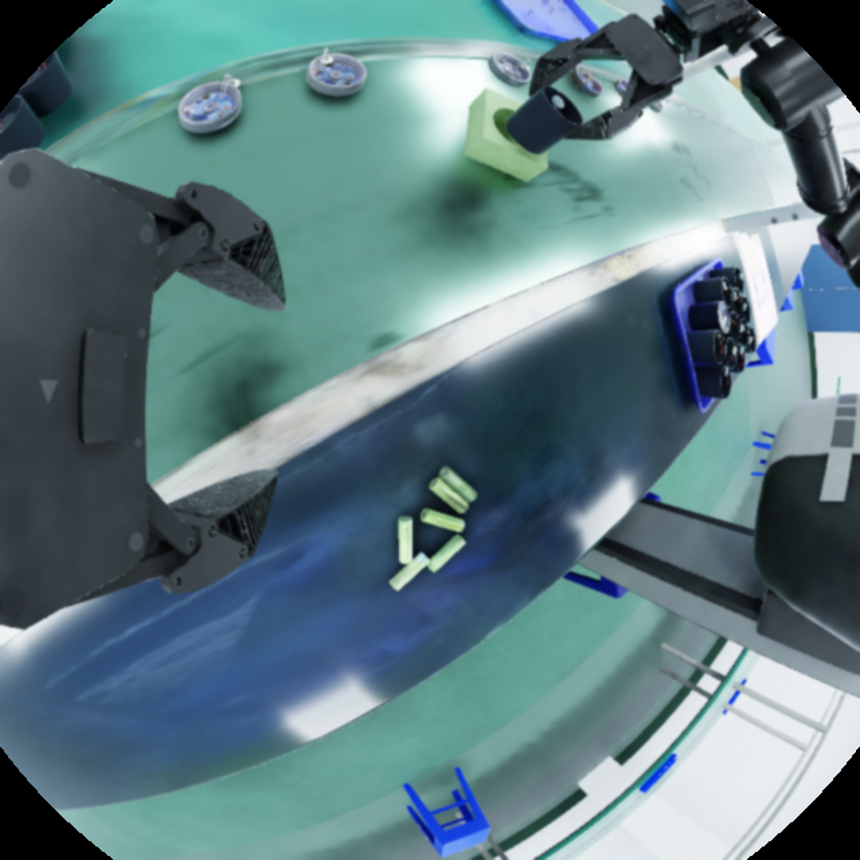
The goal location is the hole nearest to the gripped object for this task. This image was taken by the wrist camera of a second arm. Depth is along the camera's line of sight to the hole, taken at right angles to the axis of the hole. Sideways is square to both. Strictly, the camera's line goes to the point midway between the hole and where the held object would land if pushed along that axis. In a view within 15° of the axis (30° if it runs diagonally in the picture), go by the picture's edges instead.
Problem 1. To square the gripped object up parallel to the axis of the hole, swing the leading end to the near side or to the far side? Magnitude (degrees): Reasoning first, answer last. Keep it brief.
If it were straight, the gripped object would be seen about 54° from end-on
It's seen about 62° from end-on
Its rear end leans 62 - 54 = 8° to the far side, so its leading end points to the near side
=> 8° to the far side

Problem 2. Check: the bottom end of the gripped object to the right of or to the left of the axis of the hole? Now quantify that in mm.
16.5 mm right
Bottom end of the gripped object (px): (525,135)
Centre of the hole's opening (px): (515,127)
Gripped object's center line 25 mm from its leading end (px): (538,124)
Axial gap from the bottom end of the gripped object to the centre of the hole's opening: 5.0 mm
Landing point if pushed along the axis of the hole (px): (523,137)
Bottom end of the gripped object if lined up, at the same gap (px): (517,125)
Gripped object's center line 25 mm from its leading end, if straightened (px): (537,126)
